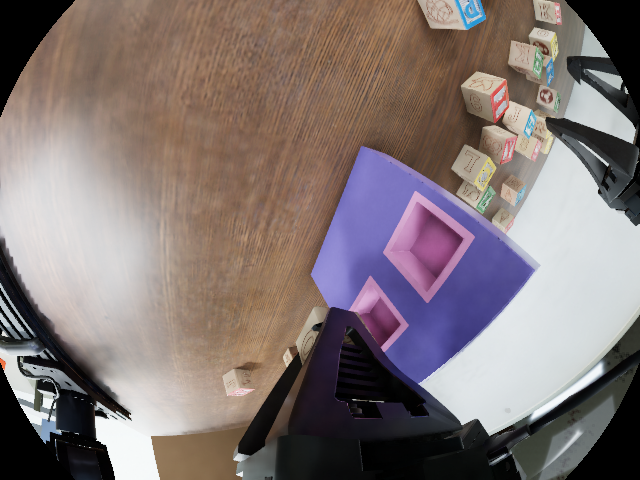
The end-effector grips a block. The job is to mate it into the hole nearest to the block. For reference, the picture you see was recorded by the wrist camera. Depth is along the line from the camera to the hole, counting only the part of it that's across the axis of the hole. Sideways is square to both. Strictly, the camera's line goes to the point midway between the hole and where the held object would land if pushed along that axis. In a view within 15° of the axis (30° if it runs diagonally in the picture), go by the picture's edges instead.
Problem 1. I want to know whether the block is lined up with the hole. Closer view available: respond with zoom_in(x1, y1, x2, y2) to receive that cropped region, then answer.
zoom_in(280, 240, 480, 440)
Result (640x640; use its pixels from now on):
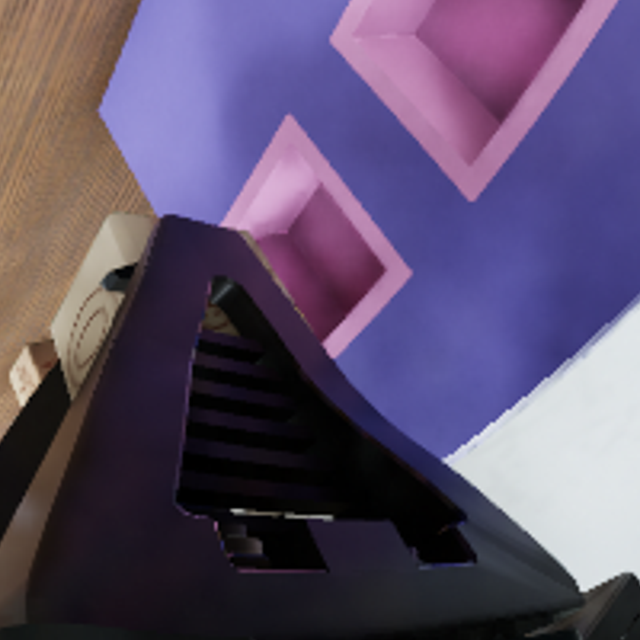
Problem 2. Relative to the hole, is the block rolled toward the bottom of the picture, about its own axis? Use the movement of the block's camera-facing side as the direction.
no
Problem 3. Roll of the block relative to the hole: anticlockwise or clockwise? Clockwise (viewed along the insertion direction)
anticlockwise
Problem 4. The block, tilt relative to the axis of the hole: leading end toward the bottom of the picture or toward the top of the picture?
down
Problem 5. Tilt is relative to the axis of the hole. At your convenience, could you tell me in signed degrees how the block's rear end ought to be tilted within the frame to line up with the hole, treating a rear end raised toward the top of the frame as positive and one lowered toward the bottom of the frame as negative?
-16°
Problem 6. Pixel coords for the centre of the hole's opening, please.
(297, 257)
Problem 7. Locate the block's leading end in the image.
(248, 344)
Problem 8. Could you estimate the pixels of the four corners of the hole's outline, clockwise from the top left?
(290, 140), (387, 270), (301, 366), (225, 245)
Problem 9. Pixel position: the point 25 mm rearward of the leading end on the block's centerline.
(124, 338)
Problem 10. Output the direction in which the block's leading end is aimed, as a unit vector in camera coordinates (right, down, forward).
[0.88, 0.27, 0.40]
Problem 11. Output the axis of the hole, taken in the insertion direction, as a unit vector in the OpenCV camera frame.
[0.86, 0.01, 0.51]
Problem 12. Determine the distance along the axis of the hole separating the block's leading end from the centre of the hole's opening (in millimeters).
15 mm
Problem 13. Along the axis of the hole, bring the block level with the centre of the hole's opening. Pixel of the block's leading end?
(309, 324)
